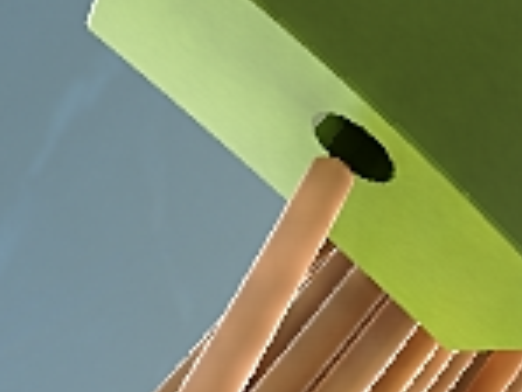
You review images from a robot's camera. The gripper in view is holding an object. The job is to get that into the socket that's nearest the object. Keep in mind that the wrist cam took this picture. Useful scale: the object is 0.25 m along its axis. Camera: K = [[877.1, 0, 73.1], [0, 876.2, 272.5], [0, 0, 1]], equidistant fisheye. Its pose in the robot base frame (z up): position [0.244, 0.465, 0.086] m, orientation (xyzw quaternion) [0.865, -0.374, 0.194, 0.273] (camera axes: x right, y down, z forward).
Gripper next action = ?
Tilt the object's back end 8.9° left, pivoting on its leading end. Then push it straight in.

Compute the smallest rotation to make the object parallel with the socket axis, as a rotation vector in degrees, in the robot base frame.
[0, -6, -7]

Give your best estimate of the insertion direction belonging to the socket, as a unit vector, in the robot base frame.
[1.00, 0.00, 0.00]
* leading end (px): [336, 164]
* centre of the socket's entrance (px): [352, 148]
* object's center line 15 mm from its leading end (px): [273, 280]
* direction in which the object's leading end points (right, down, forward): [0.52, -0.85, 0.13]
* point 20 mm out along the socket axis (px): [245, 285]
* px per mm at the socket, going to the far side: 3.8
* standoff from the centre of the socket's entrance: 2.7 mm
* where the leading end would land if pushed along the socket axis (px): [349, 147]
